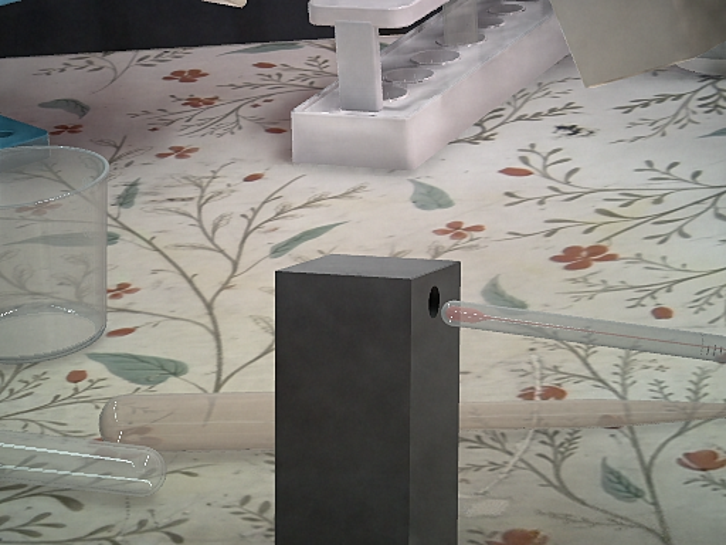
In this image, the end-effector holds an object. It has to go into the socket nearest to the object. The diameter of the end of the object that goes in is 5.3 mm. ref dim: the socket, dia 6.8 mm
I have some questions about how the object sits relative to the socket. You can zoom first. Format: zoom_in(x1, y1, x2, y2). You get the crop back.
zoom_in(390, 200, 600, 410)
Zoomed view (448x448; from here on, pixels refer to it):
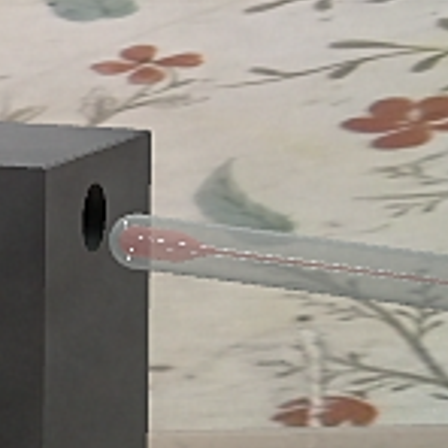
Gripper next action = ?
Tilt the object's tail end 4° up in the image and 2° towards the camera, pivoting on its leading end. Shift the object 0.002 m up in the image and 0.005 m away from the camera. Then guide it straight in.
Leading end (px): (110, 237)
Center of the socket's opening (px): (94, 217)
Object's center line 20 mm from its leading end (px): (310, 264)
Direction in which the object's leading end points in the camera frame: [-0.94, -0.12, 0.32]
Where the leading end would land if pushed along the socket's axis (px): (77, 235)
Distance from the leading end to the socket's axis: 0.005 m
